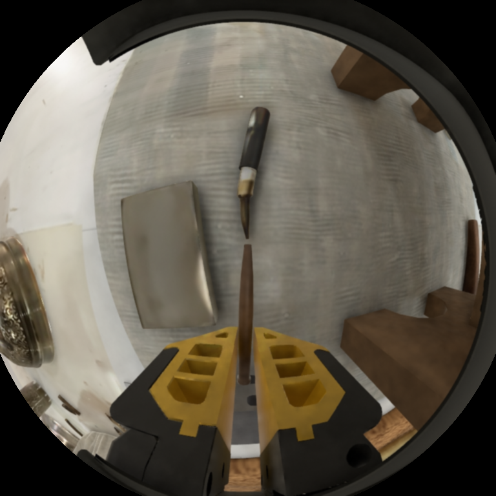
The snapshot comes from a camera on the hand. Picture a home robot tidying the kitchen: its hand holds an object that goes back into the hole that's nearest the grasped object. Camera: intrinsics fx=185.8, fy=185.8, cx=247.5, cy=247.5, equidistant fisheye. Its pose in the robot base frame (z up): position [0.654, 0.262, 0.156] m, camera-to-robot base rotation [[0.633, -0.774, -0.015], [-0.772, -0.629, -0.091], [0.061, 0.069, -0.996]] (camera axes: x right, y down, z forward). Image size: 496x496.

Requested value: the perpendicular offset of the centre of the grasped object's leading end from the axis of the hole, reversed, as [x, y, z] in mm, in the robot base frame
[4.5, -5.8, 0.4]
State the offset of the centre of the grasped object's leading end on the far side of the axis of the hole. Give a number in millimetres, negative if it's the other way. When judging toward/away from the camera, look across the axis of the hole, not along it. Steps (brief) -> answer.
Leading end at (243, 381), hole at (254, 400)
Gap along the axis ≈ 20.4 mm
Pushed straight in, it lands at (243, 400)
Its miss has a component of 0.3 px toward the camera
Scale that way ≈ 1.04 px/mm
Offset = 0.3 / 1.04 = 0.3 mm
Final answer: -0.3
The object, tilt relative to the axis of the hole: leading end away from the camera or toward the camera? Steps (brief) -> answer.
Leading end at (243, 381)
50 mm back along its center line: (245, 319)
If it were straight, that would be at (245, 310)
The difference has a component of 7.4 px toward the camera
At about 0.84 px/mm, that's 7.4 / 0.84 = 8.8 mm
Its back end leans asin(8.8 / 50) = 10° that way, so its leading end points away from the camera
Final answer: Away
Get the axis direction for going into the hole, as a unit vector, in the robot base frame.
[-0.79, -0.62, 0.00]
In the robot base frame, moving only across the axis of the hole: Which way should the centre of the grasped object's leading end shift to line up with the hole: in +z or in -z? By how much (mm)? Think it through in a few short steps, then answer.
Move right ≈ 7.3 mm, along [0.61, -0.78, 0.10]
Move away from the camera ≈ 0.3 mm, along [0.06, -0.08, -1.00]
z: 7.3 × 0.1 + 0.3 × -1.0 = 0.4 mm
Final answer: 0.4 mm +z
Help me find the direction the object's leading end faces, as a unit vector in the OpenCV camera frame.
[-0.03, 0.97, 0.24]
